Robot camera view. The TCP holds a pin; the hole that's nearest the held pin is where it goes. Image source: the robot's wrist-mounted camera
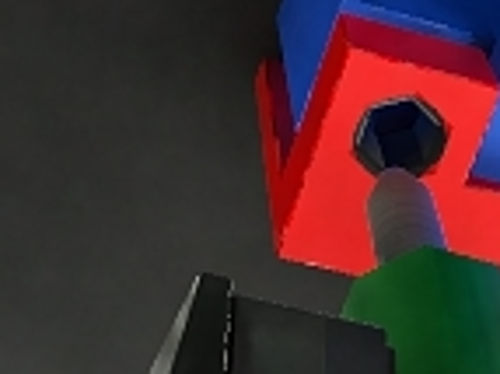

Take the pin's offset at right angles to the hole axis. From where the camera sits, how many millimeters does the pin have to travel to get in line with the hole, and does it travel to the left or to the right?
1.7 mm, to the right
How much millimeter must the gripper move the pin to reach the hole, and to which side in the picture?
1.7 mm to the right
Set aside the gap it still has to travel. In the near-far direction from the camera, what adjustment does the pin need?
Move it farther from the camera.
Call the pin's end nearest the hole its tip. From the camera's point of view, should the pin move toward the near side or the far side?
Toward the far side.
